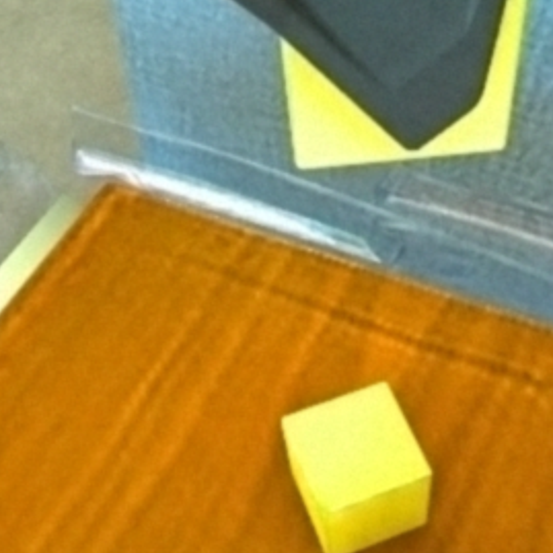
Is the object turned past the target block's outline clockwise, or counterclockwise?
clockwise
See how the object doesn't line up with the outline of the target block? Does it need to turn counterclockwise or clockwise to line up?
counterclockwise
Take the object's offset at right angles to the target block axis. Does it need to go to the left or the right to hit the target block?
left
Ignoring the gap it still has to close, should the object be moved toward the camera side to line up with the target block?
Yes
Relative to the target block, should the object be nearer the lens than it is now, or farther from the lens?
Nearer
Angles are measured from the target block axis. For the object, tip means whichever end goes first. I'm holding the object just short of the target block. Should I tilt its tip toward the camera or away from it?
Away from the camera.
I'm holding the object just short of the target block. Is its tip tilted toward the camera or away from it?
Toward the camera.
